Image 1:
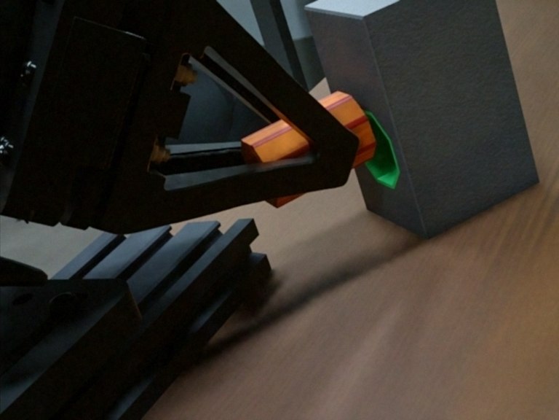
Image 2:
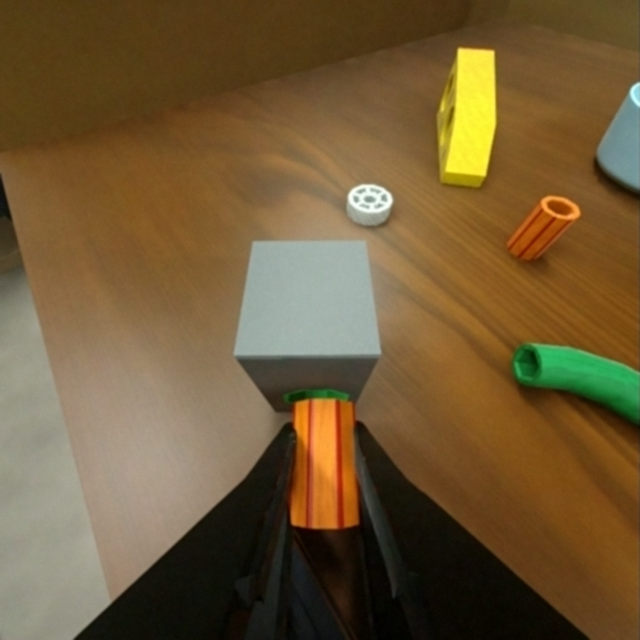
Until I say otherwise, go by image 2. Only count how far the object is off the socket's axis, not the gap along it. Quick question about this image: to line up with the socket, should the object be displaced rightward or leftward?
It should be displaced leftward.
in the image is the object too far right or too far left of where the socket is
too far right
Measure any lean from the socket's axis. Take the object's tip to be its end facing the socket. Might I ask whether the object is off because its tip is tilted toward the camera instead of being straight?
Yes
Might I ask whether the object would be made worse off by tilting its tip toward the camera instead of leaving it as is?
Yes
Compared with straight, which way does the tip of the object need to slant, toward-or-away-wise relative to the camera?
Away from the camera
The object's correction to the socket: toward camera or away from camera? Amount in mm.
Away from camera, 10.7 mm.
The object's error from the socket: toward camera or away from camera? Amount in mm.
Toward camera, 10.7 mm.
